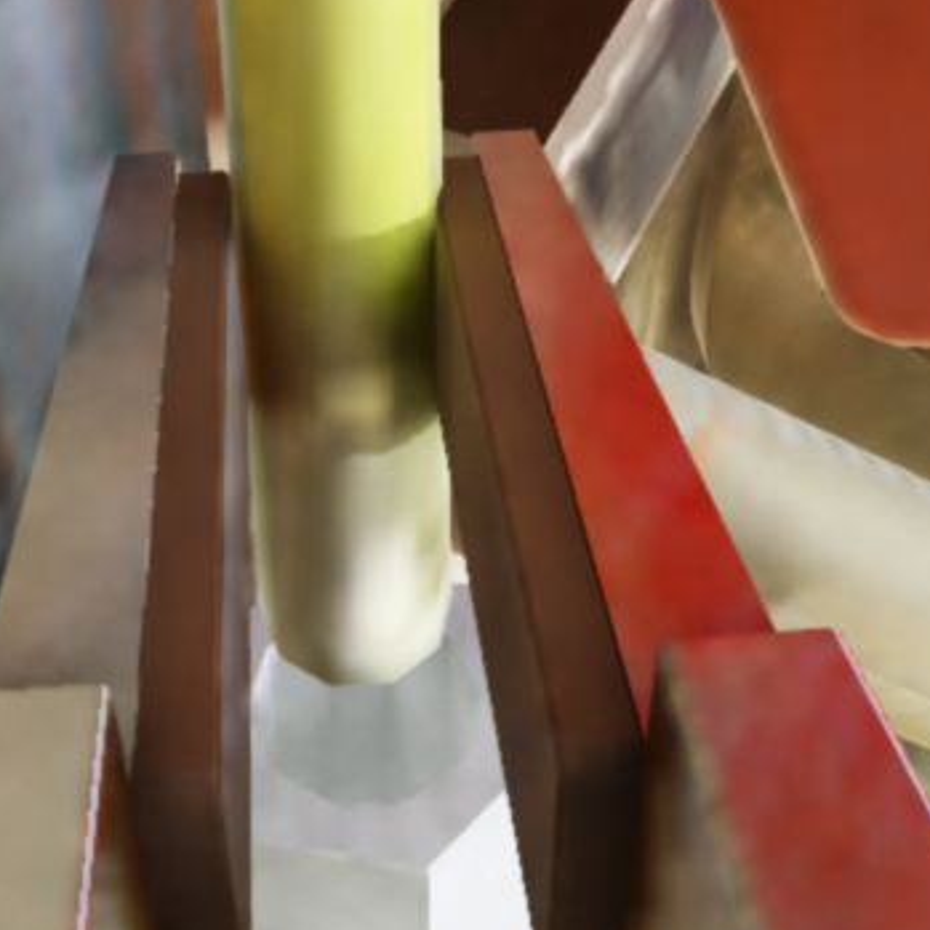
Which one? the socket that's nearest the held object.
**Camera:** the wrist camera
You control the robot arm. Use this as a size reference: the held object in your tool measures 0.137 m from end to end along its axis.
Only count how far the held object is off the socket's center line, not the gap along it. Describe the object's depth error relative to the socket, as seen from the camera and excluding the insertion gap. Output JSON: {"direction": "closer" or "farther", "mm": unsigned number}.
{"direction": "closer", "mm": 2.9}
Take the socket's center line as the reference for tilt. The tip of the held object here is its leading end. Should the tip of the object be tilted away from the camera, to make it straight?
No
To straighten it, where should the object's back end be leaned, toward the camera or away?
It should be leaned away from the camera.
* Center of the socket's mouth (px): (364, 699)
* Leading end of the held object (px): (356, 601)
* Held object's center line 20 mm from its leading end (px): (347, 410)
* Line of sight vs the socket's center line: 37°
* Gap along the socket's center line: 0.0157 m
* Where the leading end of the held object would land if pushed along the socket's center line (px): (362, 728)
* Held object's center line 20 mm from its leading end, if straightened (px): (346, 400)
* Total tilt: 3°
